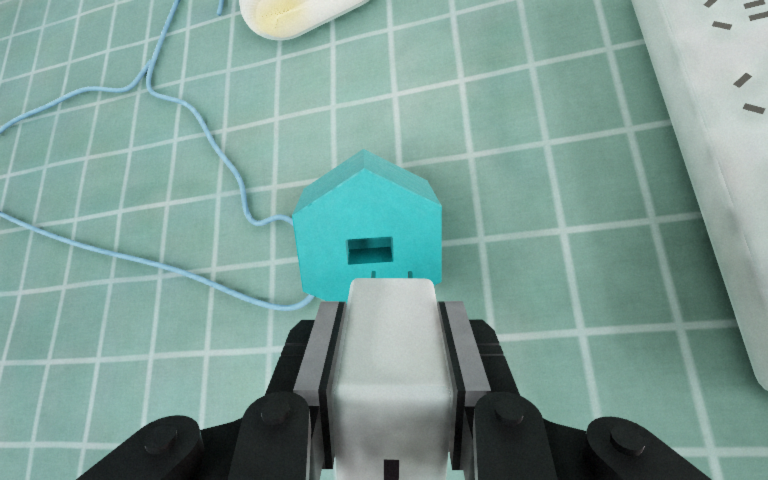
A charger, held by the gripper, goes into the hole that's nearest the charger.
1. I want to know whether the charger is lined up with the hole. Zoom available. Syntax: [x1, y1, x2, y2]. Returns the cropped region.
[270, 190, 480, 400]
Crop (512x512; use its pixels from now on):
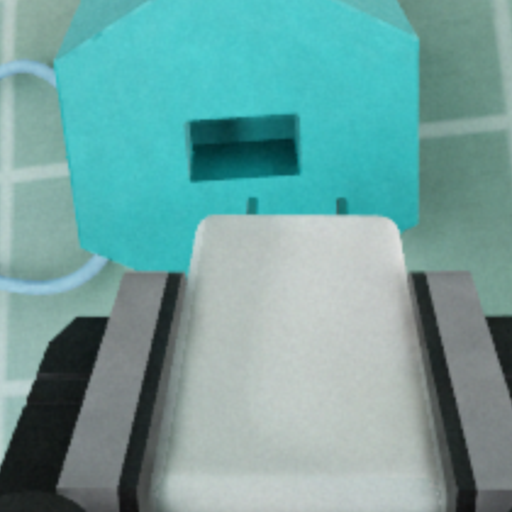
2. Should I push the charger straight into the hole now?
Not yet. Swing the charger's back end 4 degrees right, pivoting on its leading end. Turn it 3 degrees counterclockwise, as seen from its back end. Shift the charger 7 mm left. Then slide it straight in.
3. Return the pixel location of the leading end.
(297,215)
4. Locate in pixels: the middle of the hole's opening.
(243,148)
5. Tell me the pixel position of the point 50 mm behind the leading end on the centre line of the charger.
(297,453)
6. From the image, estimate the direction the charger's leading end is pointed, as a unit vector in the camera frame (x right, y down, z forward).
[0.02, -0.39, 0.92]
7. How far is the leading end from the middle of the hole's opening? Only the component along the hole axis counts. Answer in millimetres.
24 mm
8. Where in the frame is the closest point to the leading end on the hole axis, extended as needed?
(247,216)
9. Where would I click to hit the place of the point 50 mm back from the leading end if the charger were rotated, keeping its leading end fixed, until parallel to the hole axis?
(331,450)
